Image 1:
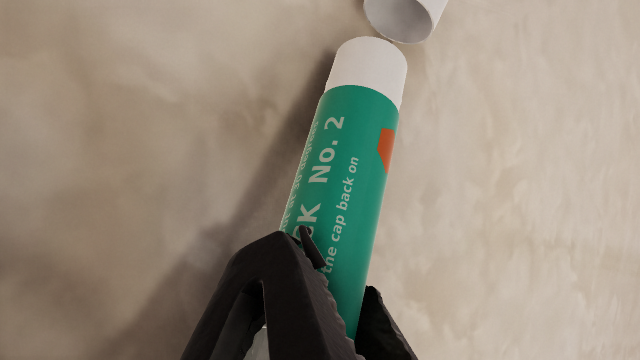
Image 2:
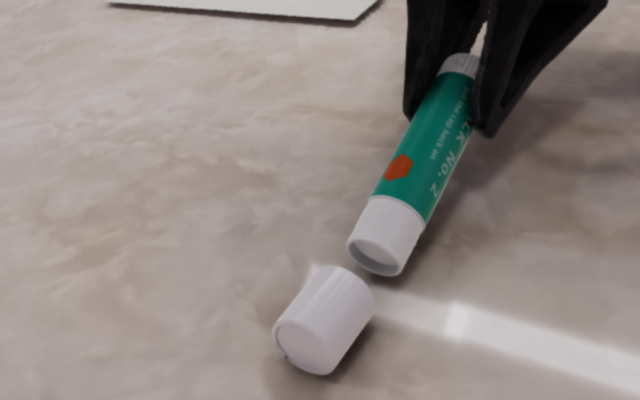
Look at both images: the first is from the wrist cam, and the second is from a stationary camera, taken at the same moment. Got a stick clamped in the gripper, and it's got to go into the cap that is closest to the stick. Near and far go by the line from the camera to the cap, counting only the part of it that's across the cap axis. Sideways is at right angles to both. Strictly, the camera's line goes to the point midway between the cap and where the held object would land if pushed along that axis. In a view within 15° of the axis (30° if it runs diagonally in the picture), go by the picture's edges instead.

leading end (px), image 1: [371, 63]
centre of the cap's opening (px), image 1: [397, 17]
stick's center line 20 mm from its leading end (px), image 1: [354, 127]
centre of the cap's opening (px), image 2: [344, 293]
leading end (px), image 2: [373, 258]
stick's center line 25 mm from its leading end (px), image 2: [407, 193]
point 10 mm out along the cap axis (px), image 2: [361, 270]
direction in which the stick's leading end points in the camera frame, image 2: [-0.45, 0.76, -0.47]
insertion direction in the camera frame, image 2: [-0.51, 0.57, -0.64]
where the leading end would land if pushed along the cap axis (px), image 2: [346, 294]
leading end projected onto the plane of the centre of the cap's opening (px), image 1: [396, 16]
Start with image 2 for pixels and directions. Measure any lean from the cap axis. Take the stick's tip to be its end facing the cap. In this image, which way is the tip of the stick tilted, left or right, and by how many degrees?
Right, 8 degrees
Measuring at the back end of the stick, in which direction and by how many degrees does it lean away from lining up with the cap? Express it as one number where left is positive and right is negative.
+8°
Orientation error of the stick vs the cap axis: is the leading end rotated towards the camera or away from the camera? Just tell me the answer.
away
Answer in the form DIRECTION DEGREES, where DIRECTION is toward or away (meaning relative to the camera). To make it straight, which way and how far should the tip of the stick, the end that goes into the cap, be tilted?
toward 13
